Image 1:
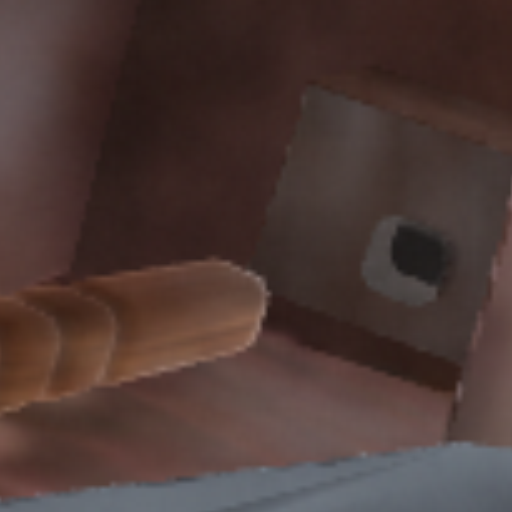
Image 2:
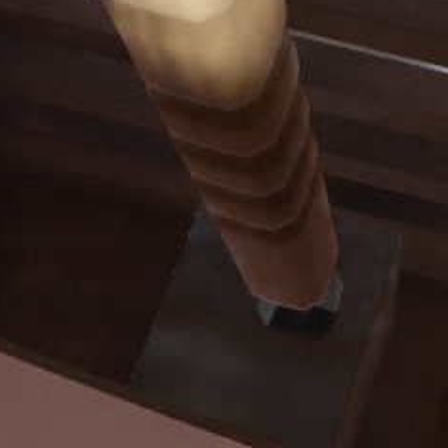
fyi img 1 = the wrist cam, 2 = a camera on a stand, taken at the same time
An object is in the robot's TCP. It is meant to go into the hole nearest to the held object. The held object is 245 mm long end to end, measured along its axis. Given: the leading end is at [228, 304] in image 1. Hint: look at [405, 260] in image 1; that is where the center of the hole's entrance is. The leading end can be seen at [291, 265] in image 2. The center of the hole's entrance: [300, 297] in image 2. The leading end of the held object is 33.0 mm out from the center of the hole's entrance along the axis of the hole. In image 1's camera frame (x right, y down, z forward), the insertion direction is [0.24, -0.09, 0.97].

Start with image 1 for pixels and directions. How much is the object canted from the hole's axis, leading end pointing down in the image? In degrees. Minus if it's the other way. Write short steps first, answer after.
Leading end at [228, 304]
30 mm back along its center line: [65, 339]
If it were straight, that would be at [121, 363]
The difference has a component of 20.9 px up in the image
At about 13.37 px/mm, that's 20.9 / 13.37 = 1.6 mm
Its back end leans asin(1.6 / 30) = 3° that way, so its leading end points down in the image
Final answer: 3
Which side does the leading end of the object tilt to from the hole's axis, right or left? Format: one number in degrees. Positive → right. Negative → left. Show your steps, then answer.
Leading end at [228, 304]
30 mm back along its center line: [65, 339]
If it were straight, that would be at [121, 363]
The difference has a component of 56.6 px left
At about 12.89 px/mm, that's 56.6 / 12.89 = 4.4 mm
Its back end leans asin(4.4 / 30) = 8° that way, so its leading end points right
Final answer: 8
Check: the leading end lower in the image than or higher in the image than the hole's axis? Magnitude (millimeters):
0.2 mm higher
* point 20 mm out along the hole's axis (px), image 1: [361, 289]
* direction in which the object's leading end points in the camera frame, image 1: [0.38, -0.03, 0.93]
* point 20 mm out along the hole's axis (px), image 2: [297, 224]
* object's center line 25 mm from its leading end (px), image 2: [265, 190]
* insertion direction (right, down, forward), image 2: [-0.05, 0.47, 0.88]
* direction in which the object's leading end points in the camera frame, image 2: [0.00, 0.33, 0.94]
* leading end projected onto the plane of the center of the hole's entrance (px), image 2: [297, 381]
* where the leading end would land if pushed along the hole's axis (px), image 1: [317, 256]
